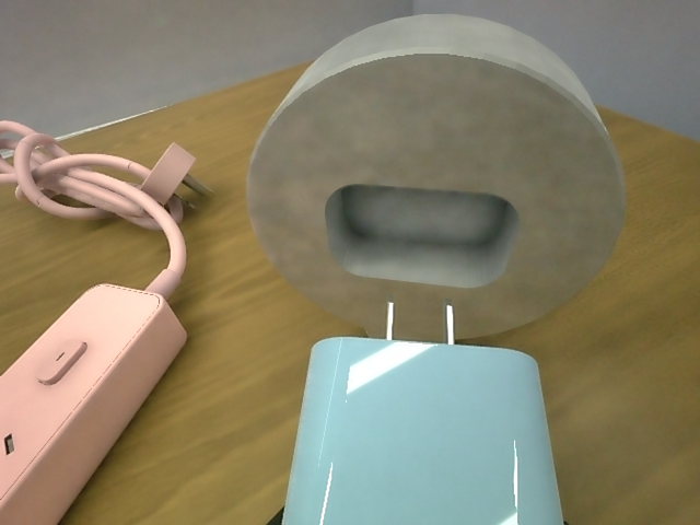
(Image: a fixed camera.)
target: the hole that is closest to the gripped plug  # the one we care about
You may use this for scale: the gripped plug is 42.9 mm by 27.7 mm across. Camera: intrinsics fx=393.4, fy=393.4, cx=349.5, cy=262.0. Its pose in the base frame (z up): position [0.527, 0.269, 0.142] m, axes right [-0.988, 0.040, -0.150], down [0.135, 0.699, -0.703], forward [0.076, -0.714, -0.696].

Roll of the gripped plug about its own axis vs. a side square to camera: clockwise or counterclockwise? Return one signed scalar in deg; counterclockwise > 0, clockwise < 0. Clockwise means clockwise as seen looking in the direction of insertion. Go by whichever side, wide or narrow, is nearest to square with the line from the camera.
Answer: -4
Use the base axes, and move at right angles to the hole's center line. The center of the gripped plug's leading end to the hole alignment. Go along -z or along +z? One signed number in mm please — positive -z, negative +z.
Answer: -0.5
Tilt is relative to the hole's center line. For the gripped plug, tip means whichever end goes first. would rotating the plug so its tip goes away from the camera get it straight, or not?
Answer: yes
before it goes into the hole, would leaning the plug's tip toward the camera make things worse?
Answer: yes
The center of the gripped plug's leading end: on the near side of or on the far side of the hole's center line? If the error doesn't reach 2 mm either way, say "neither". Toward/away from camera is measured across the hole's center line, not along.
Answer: neither
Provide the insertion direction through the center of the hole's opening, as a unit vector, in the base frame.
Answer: [-0.24, -0.97, 0.00]
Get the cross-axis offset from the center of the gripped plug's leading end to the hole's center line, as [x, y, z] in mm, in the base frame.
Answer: [2.2, -0.5, 0.5]
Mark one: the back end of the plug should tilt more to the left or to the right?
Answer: left
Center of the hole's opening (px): [415, 240]
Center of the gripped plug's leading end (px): [418, 300]
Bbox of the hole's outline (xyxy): [325, 184, 519, 287]
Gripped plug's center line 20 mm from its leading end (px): [417, 387]
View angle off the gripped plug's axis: 61°
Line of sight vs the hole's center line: 43°
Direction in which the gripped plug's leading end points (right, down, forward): [0.11, -0.82, 0.56]
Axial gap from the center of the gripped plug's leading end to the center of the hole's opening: 19.6 mm
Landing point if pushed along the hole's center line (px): [424, 242]
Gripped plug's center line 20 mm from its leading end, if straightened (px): [410, 380]
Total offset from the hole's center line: 2.3 mm
